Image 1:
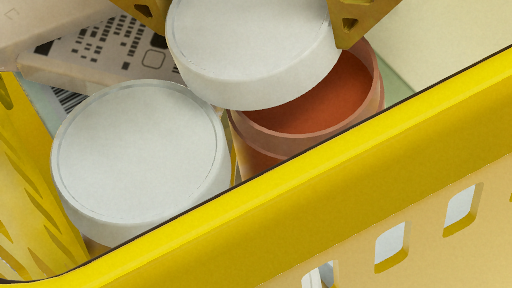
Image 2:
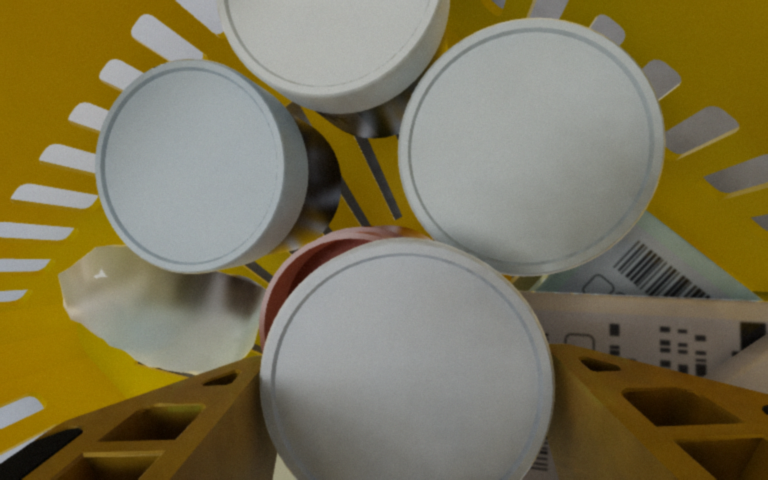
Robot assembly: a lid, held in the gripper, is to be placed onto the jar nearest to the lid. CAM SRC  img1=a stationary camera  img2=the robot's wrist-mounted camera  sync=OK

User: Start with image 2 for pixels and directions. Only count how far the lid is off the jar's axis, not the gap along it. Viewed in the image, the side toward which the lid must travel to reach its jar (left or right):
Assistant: Left
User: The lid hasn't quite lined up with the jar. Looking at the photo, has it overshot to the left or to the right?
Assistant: It has overshot to the right.
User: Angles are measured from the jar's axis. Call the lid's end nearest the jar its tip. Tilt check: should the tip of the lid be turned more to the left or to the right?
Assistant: right
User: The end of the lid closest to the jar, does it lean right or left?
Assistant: It leans left.
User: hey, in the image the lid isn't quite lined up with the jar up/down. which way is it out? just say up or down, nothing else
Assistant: down
